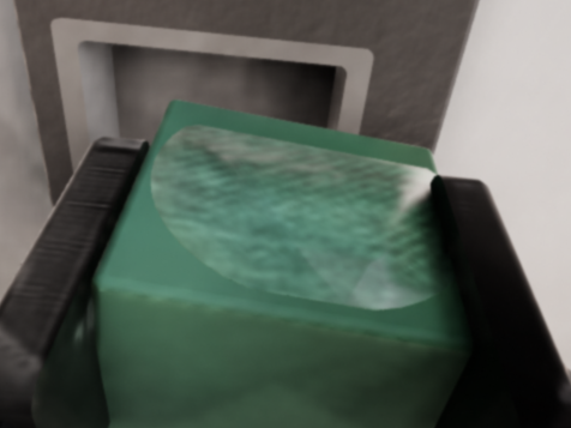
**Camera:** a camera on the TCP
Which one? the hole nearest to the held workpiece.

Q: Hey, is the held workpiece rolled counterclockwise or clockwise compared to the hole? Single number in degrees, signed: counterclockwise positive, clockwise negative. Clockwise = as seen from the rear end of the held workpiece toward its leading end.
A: -6

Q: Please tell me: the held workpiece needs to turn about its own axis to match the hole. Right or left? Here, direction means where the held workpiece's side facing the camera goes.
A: Left

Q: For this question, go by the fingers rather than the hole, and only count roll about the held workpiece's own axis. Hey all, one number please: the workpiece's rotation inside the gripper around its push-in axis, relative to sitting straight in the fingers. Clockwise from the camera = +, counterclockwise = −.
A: 5°

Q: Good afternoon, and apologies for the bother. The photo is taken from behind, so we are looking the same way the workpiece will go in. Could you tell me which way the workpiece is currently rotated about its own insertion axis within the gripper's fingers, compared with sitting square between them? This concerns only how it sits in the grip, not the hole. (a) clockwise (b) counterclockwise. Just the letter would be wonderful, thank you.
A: a

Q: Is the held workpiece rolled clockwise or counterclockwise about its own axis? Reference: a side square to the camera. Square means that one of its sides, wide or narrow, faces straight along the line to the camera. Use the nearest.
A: Clockwise

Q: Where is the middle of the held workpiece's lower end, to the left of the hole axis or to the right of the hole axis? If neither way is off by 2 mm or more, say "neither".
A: Right

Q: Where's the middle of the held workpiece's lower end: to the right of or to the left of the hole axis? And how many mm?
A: Right, 13.0 mm

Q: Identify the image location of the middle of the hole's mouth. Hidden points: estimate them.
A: [211, 153]

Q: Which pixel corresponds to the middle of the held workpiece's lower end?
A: [282, 208]

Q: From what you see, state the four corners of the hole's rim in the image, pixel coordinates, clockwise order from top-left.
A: [76, 39], [348, 67], [317, 244], [100, 223]

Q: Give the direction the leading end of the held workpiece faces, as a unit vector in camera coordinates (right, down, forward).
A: [0.05, -0.62, 0.78]

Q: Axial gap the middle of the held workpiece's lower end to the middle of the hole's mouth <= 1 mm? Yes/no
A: No

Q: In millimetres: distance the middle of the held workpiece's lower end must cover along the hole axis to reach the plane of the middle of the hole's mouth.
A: 15.6 mm

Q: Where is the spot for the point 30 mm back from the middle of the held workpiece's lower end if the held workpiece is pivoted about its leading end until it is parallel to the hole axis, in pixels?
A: [273, 366]

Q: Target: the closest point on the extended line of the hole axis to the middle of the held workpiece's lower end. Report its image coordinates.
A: [197, 206]

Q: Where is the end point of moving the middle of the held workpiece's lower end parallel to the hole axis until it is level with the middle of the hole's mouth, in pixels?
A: [285, 156]
